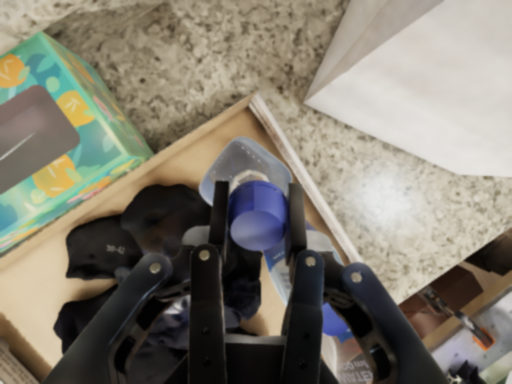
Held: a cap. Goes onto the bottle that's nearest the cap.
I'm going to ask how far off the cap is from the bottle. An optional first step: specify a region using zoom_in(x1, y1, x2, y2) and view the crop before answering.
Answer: zoom_in(200, 140, 320, 260)
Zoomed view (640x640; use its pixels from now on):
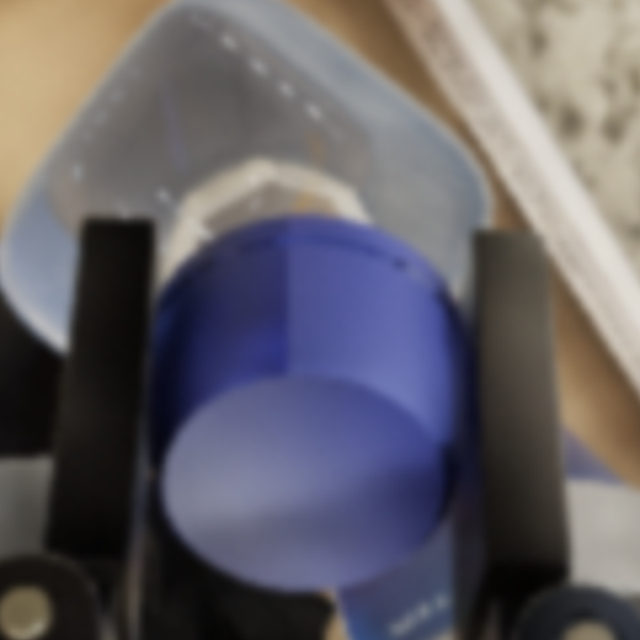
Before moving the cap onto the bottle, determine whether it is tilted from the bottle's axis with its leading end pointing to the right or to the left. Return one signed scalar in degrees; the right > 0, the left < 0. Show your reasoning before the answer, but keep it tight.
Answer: Leading end at [306, 345]
20 mm back along its center line: [304, 476]
If it were straight, that would be at [334, 385]
The difference has a component of 26.9 px to the left
At about 11.22 px/mm, that's 26.9 / 11.22 = 2.4 mm
Its rear end leans asin(2.4 / 20) = 7° that way, so its leading end points to the right
Answer: 7
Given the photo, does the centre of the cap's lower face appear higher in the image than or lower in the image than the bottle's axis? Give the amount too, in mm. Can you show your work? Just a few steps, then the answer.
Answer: Leading end at [306, 345], bottle at [282, 282]
Gap along the axis ≈ 26.1 mm
Pushed straight on, it lands at [278, 306]
Its miss has a component of 23.9 px toward the bottom of the picture
Scale that way ≈ 8.59 px/mm
Offset = 23.9 / 8.59 = 2.8 mm
Answer: 2.8 mm lower
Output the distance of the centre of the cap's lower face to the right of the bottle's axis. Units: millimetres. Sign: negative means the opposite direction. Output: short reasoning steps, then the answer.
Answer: Leading end at [306, 345], bottle at [282, 282]
Gap along the axis ≈ 26.1 mm
Pushed straight on, it lands at [278, 306]
Its miss has a component of 4.7 px to the left
Scale that way ≈ 8.63 px/mm
Offset = 4.7 / 8.63 = 0.5 mm
Answer: -0.5
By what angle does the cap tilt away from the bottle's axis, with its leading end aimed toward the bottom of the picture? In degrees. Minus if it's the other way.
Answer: -26
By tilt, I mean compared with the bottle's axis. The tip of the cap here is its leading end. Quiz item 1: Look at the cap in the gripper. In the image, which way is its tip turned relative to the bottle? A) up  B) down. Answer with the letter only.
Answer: A
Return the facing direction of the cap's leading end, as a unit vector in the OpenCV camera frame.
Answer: [0.01, -0.55, 0.83]
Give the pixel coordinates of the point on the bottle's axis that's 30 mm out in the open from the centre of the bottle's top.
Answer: [316, 323]
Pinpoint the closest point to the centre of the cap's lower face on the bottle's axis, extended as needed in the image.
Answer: [311, 317]
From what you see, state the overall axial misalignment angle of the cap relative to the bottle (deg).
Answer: 27
